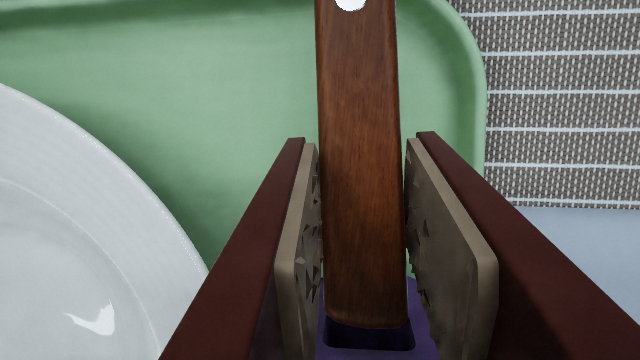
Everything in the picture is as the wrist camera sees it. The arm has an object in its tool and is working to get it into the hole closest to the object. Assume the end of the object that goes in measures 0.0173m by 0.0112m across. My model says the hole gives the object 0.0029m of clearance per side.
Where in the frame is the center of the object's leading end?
(367, 319)

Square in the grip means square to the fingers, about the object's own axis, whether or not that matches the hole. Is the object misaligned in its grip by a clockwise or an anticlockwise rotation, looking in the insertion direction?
Clockwise

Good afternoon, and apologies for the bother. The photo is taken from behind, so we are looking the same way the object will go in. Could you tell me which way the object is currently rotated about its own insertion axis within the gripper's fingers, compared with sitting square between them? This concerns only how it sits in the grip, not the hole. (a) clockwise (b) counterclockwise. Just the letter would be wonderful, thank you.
a

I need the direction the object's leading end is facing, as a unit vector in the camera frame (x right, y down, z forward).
[0.05, 0.99, 0.14]

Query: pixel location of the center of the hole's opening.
(367, 328)

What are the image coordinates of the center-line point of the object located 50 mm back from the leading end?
(359, 74)

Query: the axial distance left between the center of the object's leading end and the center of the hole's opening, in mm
12 mm

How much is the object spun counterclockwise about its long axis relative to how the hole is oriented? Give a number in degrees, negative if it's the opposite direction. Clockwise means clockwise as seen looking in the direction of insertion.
-8

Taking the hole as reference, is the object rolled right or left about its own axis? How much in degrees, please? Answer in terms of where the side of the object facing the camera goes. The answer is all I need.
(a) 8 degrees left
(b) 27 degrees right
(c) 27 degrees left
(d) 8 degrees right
a

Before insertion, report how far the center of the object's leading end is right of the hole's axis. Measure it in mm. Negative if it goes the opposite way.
0

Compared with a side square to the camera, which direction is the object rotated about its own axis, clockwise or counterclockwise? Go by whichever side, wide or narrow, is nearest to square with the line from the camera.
Clockwise

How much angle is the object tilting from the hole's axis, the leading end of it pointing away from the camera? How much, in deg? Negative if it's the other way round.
-2

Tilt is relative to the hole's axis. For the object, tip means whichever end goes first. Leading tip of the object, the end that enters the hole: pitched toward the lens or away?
Toward the lens

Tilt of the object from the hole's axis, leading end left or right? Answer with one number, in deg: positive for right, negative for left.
1

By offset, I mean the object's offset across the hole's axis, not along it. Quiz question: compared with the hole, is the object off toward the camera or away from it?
Toward it

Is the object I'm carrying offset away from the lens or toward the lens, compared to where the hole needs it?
It's offset toward the lens.
